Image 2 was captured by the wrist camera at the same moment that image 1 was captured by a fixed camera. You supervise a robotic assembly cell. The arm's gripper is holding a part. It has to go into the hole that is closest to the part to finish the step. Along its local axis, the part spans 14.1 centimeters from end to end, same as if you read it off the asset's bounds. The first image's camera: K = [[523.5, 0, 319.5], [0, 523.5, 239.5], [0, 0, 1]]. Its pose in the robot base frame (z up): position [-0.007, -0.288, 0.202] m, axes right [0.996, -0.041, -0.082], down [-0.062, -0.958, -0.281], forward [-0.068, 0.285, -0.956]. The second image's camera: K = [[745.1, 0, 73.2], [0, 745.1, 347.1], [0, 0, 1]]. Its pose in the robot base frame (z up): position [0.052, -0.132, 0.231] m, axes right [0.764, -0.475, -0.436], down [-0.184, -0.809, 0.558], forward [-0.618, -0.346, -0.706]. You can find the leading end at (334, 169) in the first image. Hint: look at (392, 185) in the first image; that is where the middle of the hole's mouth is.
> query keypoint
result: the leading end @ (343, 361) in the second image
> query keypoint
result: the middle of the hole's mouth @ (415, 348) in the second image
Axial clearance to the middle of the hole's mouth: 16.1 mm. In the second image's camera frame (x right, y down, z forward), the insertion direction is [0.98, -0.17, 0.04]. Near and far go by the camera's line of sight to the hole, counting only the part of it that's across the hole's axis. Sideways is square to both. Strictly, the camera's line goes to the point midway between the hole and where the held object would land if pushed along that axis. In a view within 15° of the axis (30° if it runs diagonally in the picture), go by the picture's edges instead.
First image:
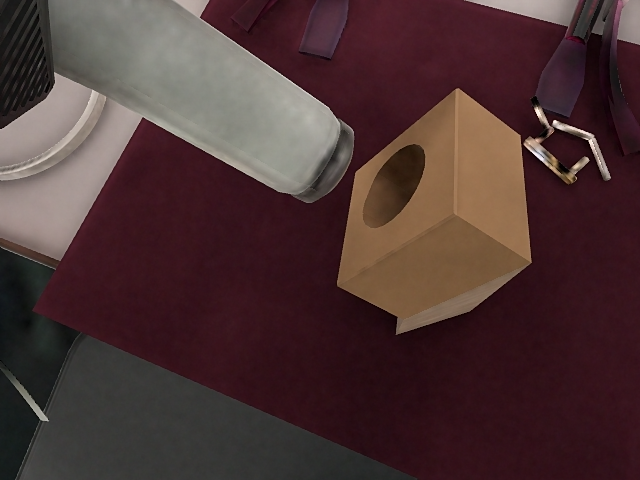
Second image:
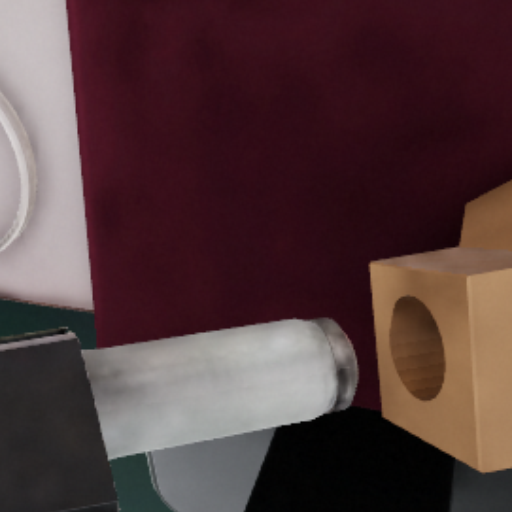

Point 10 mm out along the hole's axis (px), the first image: (363, 168)
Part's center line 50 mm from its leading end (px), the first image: (162, 62)
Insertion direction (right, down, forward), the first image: [0.82, 0.44, 0.38]
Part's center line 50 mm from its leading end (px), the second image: (145, 396)
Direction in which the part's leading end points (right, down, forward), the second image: [0.98, -0.17, 0.05]
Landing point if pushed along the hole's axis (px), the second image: (405, 350)
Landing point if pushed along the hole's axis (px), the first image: (380, 197)
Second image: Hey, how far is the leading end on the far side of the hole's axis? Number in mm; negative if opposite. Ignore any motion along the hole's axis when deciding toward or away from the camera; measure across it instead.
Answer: 5
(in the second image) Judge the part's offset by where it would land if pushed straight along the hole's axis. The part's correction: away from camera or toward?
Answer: Toward the camera.
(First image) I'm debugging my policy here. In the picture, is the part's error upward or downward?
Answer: Downward
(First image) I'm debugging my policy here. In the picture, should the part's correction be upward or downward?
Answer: Upward
